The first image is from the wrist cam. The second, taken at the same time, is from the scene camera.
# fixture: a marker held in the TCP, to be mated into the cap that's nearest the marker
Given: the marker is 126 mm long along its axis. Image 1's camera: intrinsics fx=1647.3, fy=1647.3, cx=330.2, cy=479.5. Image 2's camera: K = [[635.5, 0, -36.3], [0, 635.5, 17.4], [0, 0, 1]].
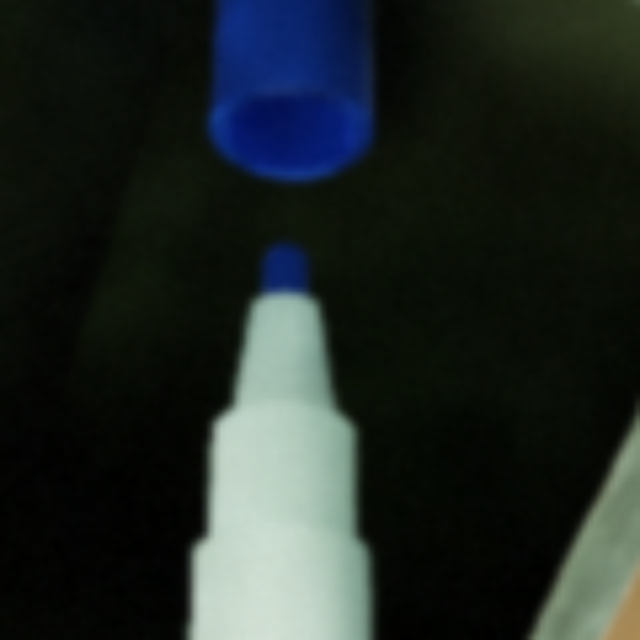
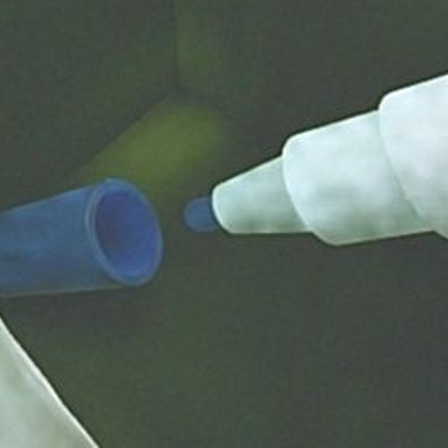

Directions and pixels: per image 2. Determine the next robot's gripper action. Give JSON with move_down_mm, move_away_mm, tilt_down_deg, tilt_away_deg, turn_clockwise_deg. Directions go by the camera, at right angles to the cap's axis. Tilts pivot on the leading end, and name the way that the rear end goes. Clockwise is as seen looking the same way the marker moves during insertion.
{"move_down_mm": 0.1, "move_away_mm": 0.4, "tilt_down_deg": 1, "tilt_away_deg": 0, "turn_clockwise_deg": 0}
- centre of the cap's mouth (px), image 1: (291, 134)
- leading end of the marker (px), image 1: (286, 251)
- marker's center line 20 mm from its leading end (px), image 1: (283, 454)
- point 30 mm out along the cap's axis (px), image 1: (284, 430)
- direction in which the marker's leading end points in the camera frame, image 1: [0.00, -0.91, 0.40]
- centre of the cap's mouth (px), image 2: (126, 230)
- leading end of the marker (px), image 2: (191, 217)
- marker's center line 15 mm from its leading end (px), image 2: (294, 193)
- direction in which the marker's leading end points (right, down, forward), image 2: [-0.52, 0.41, 0.75]
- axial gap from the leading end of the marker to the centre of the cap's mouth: 13 mm
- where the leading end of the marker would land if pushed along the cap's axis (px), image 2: (124, 230)
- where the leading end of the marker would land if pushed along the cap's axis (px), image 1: (289, 133)
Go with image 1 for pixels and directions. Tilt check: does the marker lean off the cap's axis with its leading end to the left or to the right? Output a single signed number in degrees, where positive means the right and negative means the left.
0
